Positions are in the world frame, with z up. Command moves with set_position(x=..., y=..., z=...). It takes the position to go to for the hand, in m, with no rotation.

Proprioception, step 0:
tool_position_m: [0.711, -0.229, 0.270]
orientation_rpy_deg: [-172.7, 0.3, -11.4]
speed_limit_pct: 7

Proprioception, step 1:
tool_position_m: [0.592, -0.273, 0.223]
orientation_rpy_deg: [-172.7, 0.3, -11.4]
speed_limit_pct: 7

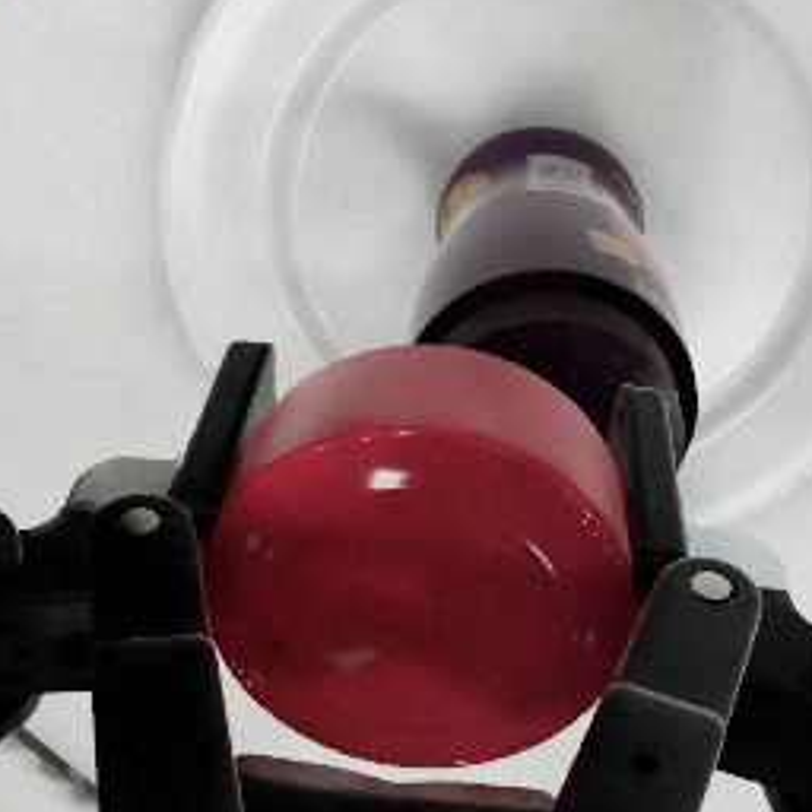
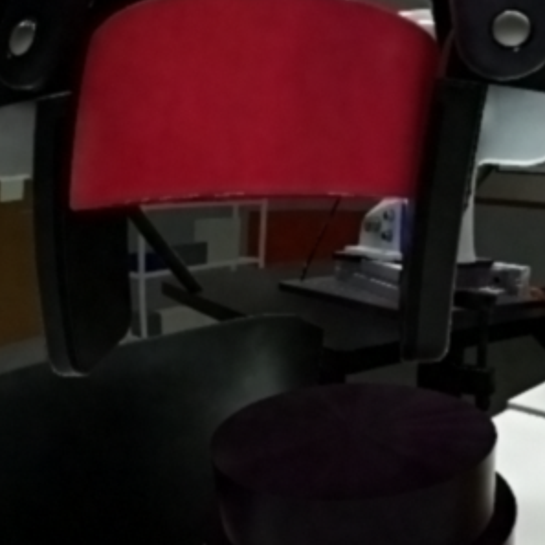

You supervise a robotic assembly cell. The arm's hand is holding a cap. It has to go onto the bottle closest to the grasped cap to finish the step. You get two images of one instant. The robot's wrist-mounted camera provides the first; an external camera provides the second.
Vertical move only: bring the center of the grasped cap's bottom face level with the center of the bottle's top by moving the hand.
set_position(x=0.592, y=-0.273, z=0.191)
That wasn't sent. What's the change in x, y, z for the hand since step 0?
[-0.119, -0.044, -0.047]
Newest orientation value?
[-172.7, 0.3, -11.4]
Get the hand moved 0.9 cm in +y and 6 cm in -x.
set_position(x=0.532, y=-0.264, z=0.223)
